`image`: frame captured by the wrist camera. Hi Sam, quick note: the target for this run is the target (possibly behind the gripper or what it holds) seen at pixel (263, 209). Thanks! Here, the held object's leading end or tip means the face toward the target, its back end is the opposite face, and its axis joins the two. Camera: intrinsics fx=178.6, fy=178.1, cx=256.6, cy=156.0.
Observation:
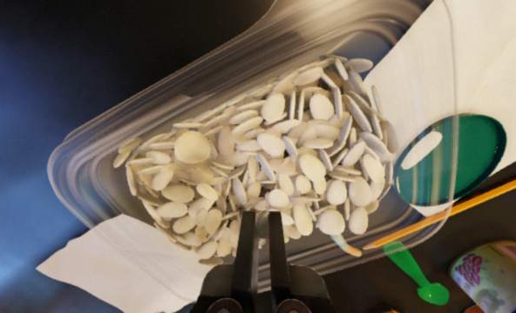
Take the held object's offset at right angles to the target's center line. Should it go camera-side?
Yes.
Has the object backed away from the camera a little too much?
Yes
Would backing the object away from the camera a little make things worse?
Yes
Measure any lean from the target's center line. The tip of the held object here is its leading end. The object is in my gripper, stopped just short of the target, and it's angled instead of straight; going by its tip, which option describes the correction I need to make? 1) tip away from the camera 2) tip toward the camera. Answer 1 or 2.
1
